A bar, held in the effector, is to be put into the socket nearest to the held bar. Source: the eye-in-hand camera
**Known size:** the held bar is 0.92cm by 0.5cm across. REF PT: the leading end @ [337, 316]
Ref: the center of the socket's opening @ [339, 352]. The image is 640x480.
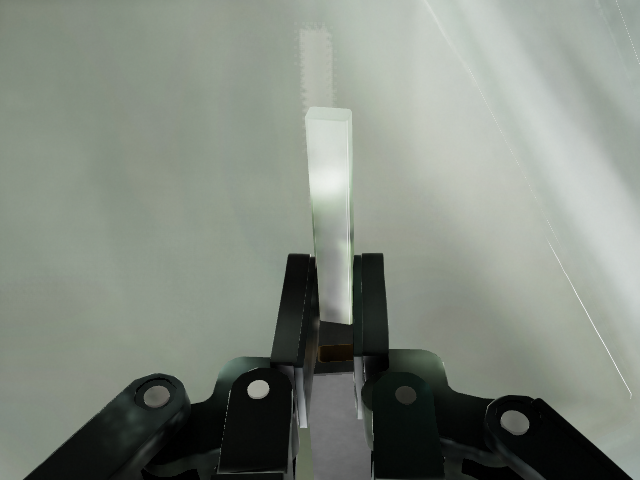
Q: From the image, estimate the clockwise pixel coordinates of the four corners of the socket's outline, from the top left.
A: [319, 346], [358, 343], [360, 359], [319, 362]
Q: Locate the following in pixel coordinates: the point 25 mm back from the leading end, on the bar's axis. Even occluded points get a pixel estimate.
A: [334, 244]
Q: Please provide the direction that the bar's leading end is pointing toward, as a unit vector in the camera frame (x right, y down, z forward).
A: [0.05, 0.77, 0.63]
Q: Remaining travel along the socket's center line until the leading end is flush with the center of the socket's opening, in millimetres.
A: 10.3 mm
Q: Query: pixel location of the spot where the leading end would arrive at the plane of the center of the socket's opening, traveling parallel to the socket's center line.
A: [338, 347]
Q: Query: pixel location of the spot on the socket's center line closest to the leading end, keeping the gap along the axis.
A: [338, 321]
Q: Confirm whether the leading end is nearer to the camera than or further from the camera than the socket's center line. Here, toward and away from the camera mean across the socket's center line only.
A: Further
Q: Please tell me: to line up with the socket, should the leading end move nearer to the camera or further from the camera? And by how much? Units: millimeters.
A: 2.3 mm nearer
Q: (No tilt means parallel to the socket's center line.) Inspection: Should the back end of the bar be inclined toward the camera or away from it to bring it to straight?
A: The back end should be inclined 10.3° away from the camera.
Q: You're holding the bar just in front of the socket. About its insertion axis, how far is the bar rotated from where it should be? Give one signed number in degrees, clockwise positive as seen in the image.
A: +15.0°
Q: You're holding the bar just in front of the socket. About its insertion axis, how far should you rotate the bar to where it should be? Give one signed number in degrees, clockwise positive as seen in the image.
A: -15.0°
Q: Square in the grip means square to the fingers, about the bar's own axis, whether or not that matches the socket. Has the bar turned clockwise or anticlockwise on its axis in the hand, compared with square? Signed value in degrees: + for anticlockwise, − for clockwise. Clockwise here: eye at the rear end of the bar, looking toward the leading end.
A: -10.7
